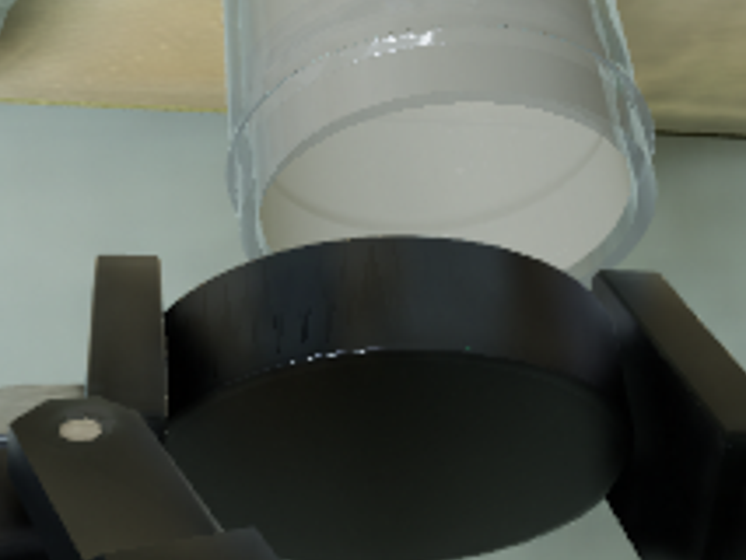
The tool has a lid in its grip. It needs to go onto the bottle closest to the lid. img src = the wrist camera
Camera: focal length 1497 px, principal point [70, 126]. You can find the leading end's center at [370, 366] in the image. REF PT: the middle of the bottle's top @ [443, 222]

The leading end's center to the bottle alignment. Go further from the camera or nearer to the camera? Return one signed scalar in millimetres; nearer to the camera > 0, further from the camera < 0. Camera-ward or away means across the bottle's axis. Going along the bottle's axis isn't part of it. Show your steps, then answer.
Leading end at [370, 366], bottle at [443, 222]
Gap along the axis ≈ 15.4 mm
Pushed straight on, it lands at [358, 249]
Its miss has a component of 18.0 px further from the camera
Scale that way ≈ 5.04 px/mm
Offset = 18.0 / 5.04 = 3.6 mm
So: +3.6
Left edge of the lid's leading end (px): [142, 388]
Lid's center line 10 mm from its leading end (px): [380, 450]
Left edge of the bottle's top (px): [239, 245]
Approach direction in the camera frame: [0.03, -0.77, 0.64]
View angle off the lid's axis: 61 deg
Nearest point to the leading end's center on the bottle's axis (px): [461, 340]
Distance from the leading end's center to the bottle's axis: 10.4 mm
